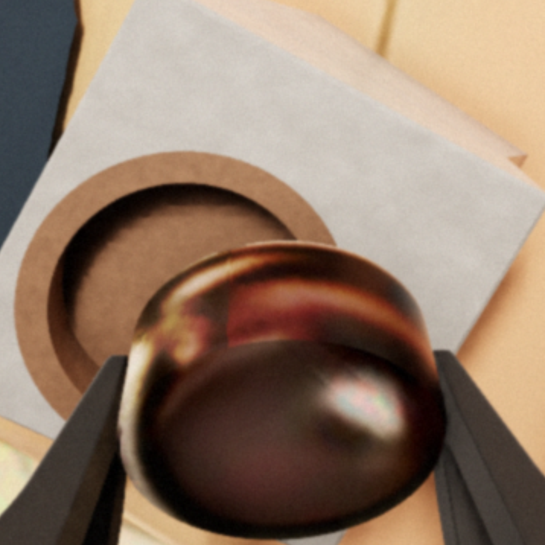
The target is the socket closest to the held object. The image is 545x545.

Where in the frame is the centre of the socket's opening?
[184, 312]
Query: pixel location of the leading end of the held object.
[281, 348]
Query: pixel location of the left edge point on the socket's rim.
[47, 307]
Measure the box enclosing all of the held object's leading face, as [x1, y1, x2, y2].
[133, 239, 426, 438]
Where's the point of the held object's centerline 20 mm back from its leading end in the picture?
[284, 450]
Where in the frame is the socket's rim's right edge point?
[318, 317]
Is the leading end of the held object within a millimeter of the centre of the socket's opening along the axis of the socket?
no
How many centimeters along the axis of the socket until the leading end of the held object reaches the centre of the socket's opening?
1.63 cm
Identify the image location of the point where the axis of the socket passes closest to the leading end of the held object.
[176, 355]
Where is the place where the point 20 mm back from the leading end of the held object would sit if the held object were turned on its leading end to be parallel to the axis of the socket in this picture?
[285, 414]
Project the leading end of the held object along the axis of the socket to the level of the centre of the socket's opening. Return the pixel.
[278, 306]
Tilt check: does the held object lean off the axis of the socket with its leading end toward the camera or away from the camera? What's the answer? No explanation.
toward
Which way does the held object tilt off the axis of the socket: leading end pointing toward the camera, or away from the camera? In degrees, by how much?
toward, 21°
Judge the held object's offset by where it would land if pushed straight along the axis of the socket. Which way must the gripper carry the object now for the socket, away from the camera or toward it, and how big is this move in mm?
Away from the camera, 1.9 mm.
